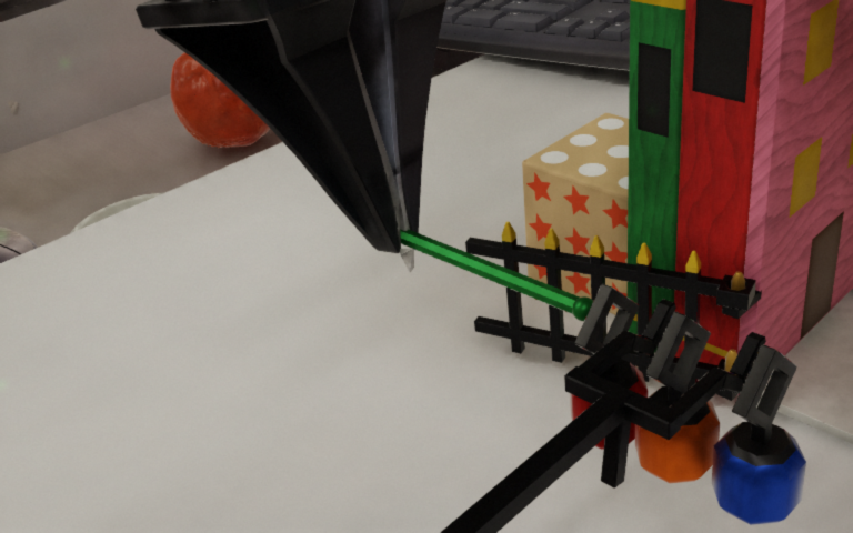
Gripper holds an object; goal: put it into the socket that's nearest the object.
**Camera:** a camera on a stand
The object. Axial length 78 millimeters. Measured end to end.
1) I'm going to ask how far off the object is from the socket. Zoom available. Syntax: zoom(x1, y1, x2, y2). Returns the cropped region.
zoom(400, 180, 740, 520)
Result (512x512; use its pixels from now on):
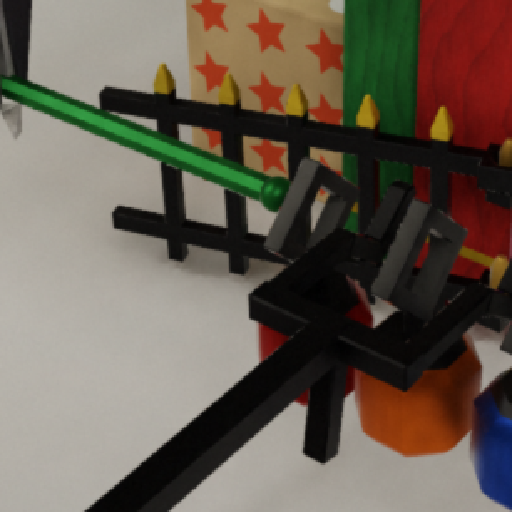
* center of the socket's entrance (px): [410, 257]
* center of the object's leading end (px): [292, 200]
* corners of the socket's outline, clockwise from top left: [411, 220], [435, 235], [410, 293], [384, 280]
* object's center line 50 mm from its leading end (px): [46, 101]
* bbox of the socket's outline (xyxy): [384, 220, 435, 293]
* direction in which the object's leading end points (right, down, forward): [0.70, 0.30, -0.65]
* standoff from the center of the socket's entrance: 22 mm
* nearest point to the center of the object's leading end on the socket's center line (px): [277, 203]
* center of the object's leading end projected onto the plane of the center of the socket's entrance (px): [425, 254]
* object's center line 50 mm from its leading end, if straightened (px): [45, 100]
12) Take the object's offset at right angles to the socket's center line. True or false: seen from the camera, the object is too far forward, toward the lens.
False
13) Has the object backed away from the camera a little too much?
Yes
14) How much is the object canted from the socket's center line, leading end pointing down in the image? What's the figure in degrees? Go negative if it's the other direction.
0
